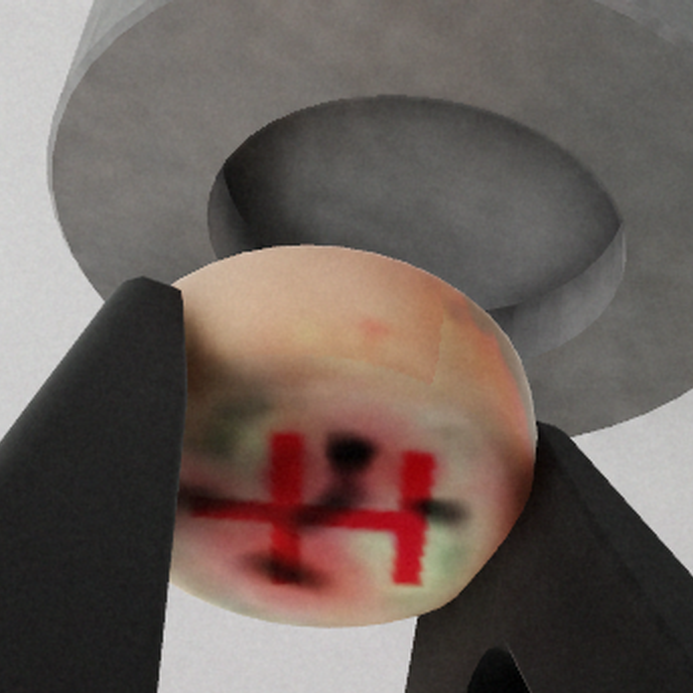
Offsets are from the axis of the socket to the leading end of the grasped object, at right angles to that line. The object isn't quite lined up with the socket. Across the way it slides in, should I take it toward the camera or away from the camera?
away

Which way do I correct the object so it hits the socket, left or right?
right

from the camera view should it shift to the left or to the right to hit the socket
to the right

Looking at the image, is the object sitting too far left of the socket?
Yes

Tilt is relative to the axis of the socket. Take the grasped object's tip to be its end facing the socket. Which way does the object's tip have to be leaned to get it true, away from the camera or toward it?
Toward

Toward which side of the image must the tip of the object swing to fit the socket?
Right
